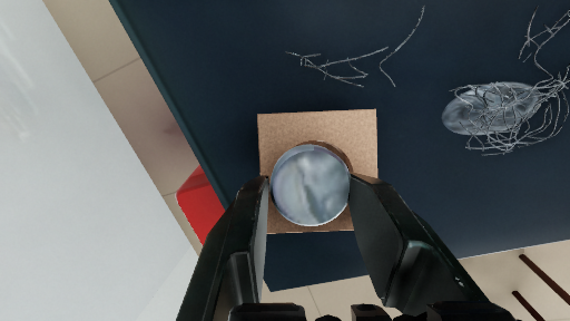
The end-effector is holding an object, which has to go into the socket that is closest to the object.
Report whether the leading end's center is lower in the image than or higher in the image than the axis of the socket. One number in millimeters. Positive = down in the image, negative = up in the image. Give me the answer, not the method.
+0.3

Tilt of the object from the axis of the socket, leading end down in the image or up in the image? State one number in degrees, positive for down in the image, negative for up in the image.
-7

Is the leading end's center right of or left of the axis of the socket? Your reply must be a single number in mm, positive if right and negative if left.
-4.3
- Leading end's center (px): (308, 180)
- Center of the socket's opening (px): (315, 179)
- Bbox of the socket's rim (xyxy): [277, 140, 353, 216]
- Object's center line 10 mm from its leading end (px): (310, 186)
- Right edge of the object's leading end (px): (345, 180)
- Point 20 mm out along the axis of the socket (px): (321, 185)
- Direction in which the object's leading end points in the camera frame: [0.00, -0.17, 0.99]

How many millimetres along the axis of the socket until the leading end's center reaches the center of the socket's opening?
Can't tell exactly from nearly end-on: about 0 to 10 mm. A look from the side would help.
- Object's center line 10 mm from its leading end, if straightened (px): (310, 183)
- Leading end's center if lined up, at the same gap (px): (316, 180)
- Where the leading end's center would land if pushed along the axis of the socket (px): (307, 179)
